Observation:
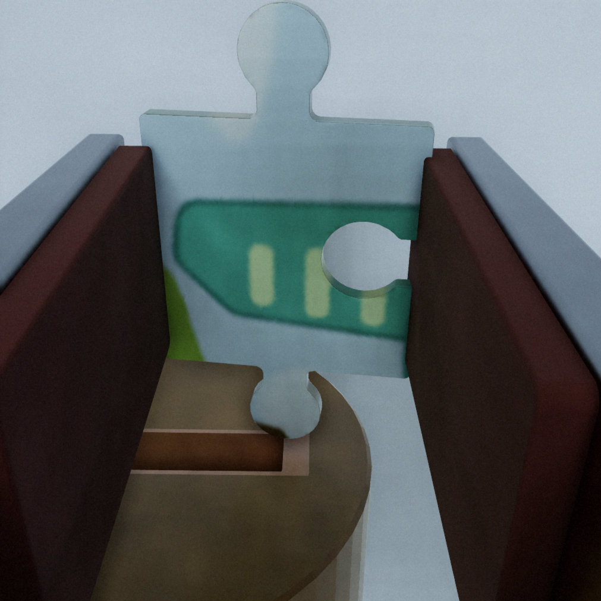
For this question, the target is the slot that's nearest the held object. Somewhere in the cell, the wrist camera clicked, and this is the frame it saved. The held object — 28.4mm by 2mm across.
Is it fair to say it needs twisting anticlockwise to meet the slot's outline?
Yes

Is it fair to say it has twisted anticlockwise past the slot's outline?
No

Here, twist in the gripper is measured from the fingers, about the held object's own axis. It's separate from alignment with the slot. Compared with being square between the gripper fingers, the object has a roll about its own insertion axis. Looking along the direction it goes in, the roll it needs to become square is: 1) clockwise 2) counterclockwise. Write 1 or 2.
2
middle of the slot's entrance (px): x=148, y=450
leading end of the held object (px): x=286, y=433
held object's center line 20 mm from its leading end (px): x=285, y=289
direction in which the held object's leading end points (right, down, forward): [-0.01, 0.87, 0.49]
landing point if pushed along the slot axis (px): x=286, y=448
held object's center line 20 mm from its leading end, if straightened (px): x=284, y=290
